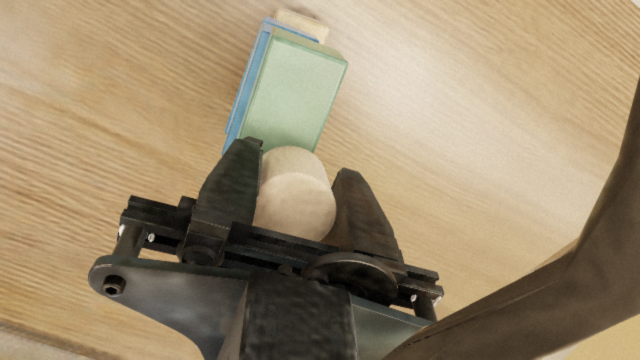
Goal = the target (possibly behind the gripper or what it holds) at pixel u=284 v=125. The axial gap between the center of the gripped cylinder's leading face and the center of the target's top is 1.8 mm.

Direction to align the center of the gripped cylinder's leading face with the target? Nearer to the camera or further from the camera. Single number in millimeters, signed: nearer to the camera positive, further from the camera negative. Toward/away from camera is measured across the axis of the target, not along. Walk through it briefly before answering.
Leading end at (288, 180), target at (284, 125)
Gap along the axis ≈ 1.8 mm
Pushed straight on, it lands at (288, 179)
Its miss has a component of 54.0 px further from the camera
Scale that way ≈ 2.36 px/mm
Offset = 54.0 / 2.36 = 22.9 mm
Answer: 22.9
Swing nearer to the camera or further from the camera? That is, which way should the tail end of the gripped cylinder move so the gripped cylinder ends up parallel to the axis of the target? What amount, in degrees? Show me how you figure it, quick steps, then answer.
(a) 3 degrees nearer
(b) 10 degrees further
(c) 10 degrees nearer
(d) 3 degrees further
Leading end at (288, 180)
30 mm back along its center line: (293, 212)
If it were straight, that would be at (291, 217)
The difference has a component of 4.4 px nearer to the camera
At about 2.57 px/mm, that's 4.4 / 2.57 = 1.7 mm
Its tail end leans asin(1.7 / 30) = 3° that way, so its leading end points further from the camera
Answer: d
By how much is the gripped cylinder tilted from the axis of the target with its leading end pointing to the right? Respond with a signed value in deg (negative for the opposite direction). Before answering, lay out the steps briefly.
Leading end at (288, 180)
30 mm back along its center line: (293, 212)
If it were straight, that would be at (291, 217)
The difference has a component of 2.6 px to the right
At about 2.93 px/mm, that's 2.6 / 2.93 = 0.9 mm
Its tail end leans asin(0.9 / 30) = 2° that way, so its leading end points to the left
Answer: -2
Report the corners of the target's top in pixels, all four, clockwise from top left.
(272, 33), (350, 63), (294, 202), (224, 182)
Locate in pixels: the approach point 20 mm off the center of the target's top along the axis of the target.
(285, 142)
